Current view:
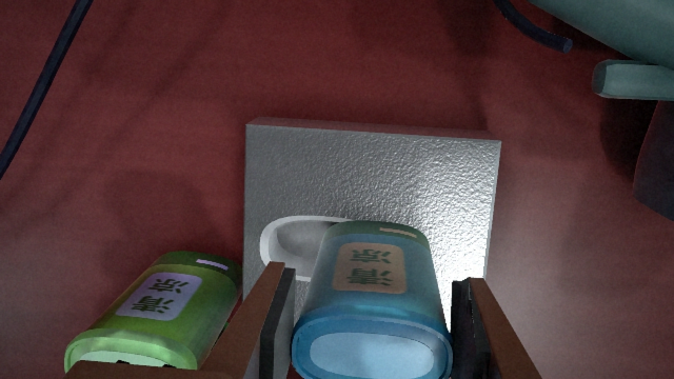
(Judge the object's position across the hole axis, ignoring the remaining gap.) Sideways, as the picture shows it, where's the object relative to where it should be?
Too far right
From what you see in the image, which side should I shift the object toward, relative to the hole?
The left
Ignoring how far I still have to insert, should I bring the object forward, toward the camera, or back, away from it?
I should bring it back.
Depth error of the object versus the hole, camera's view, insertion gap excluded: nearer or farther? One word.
nearer
